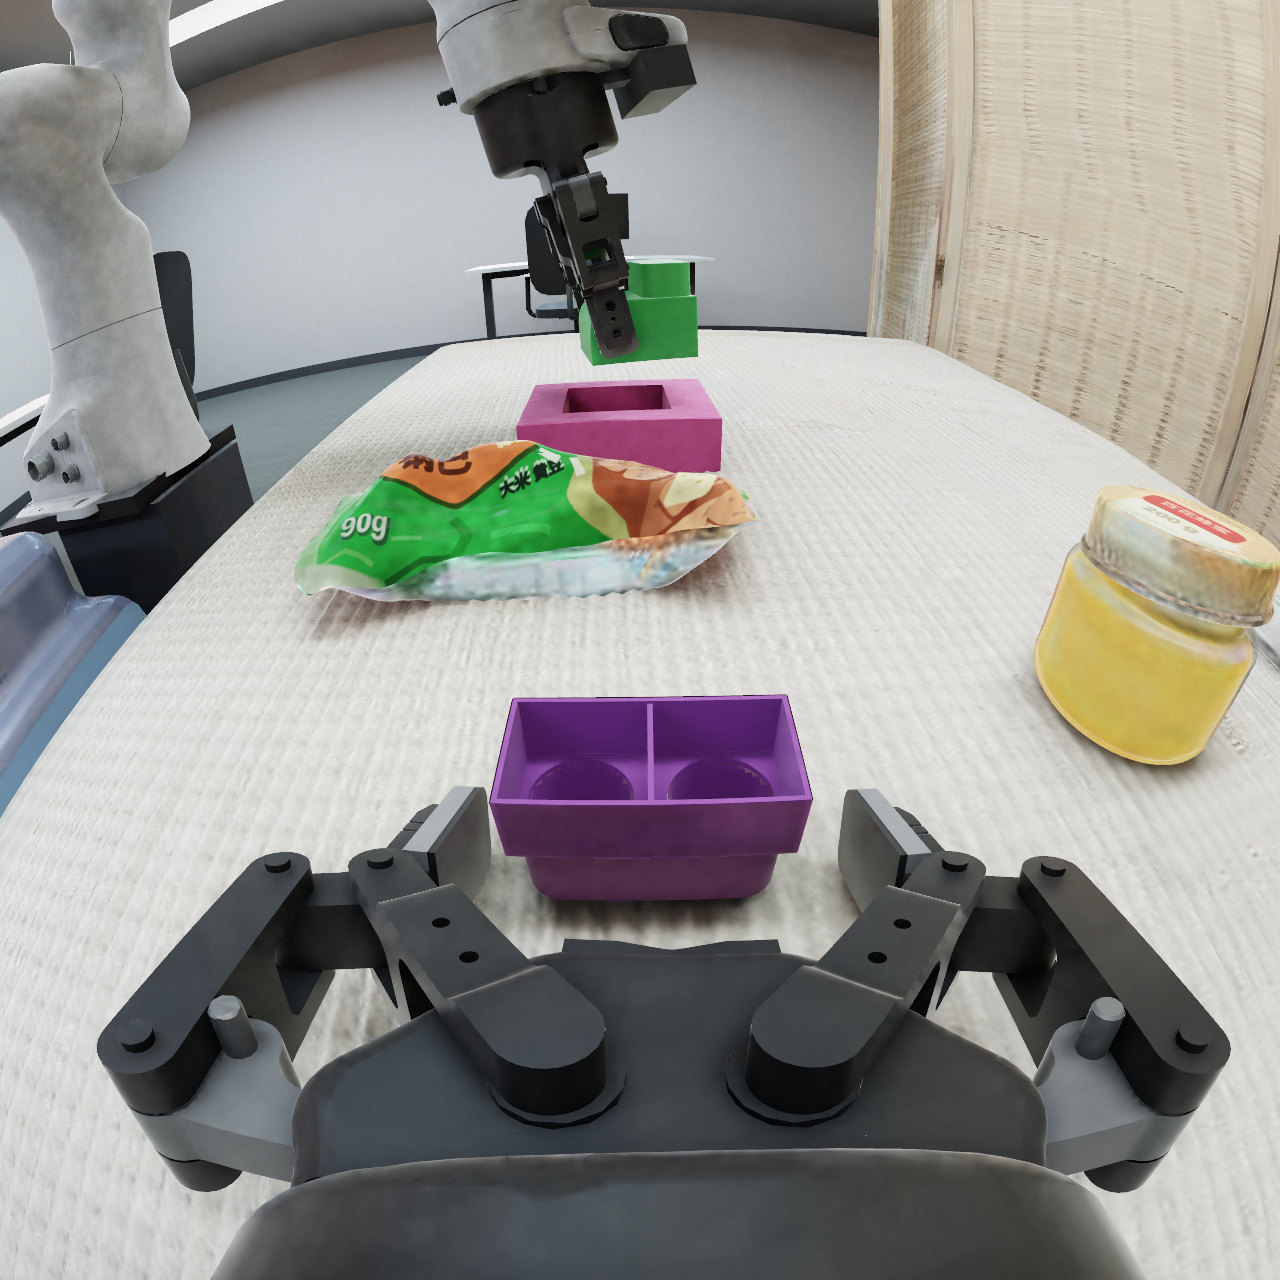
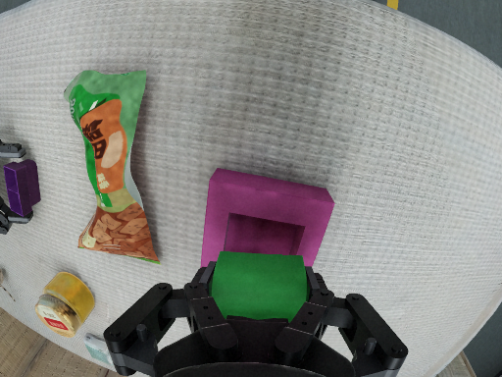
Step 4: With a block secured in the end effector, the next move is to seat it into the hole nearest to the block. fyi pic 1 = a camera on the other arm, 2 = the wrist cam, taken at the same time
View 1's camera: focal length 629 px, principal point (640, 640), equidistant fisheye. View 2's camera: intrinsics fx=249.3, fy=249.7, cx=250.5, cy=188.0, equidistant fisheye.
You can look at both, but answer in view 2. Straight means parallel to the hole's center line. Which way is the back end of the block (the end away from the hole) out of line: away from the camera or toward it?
Toward it

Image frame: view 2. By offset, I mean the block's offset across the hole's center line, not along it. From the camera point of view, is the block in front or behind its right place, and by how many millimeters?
Behind, 14 mm

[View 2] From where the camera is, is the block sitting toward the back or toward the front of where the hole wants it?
back

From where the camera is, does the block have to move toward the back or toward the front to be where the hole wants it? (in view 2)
front

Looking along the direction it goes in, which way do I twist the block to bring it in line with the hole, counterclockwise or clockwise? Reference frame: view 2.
Twist it 8° clockwise.

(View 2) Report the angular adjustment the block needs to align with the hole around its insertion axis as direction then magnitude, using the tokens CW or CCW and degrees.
CW 8
